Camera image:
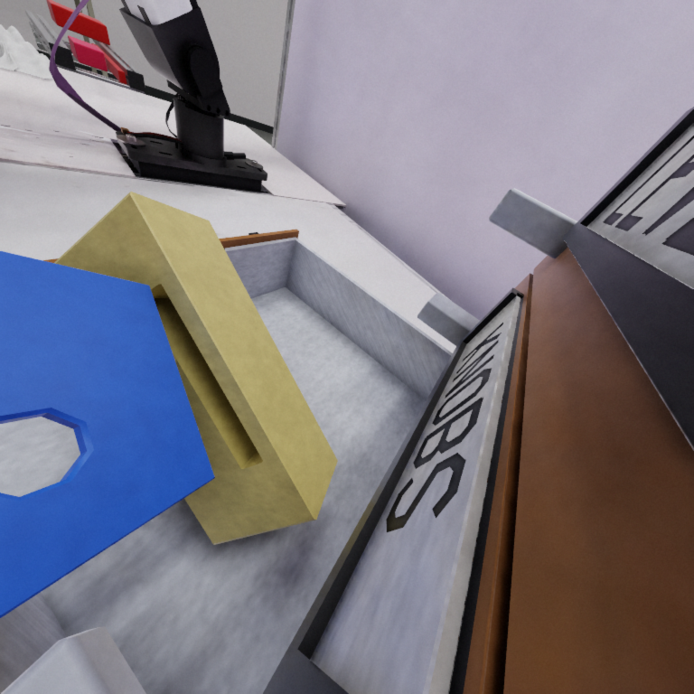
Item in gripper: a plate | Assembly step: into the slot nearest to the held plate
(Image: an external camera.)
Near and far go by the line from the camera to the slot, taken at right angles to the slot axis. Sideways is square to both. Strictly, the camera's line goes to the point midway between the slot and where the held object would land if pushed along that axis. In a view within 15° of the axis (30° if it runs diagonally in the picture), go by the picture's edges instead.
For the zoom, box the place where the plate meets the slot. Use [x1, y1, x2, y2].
[0, 110, 420, 530]
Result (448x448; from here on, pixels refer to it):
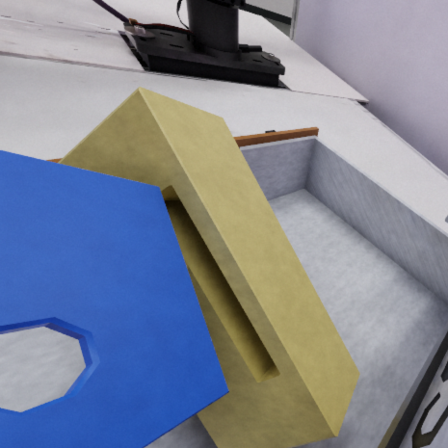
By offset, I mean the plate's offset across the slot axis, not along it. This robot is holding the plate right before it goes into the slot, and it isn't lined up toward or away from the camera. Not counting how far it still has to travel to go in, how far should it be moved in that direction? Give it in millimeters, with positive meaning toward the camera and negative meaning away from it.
-1.8 mm
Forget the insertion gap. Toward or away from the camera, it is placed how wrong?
Too much toward the camera
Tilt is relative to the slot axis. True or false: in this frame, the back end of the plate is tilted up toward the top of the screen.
True
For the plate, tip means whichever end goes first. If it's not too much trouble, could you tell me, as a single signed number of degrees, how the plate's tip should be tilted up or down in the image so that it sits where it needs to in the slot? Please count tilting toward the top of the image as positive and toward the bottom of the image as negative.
+13°
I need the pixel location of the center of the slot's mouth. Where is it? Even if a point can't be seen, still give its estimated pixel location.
(217, 289)
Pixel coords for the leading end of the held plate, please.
(189, 286)
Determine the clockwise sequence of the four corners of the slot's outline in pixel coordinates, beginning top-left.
(149, 199), (171, 183), (281, 374), (257, 383)
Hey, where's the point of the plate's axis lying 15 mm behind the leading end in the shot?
(112, 296)
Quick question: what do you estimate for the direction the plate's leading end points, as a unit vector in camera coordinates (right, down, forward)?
[0.27, 0.00, 0.96]
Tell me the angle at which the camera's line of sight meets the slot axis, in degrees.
47°
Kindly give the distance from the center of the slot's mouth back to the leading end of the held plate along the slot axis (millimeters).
8.3 mm
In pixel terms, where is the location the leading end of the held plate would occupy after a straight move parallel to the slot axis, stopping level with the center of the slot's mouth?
(215, 275)
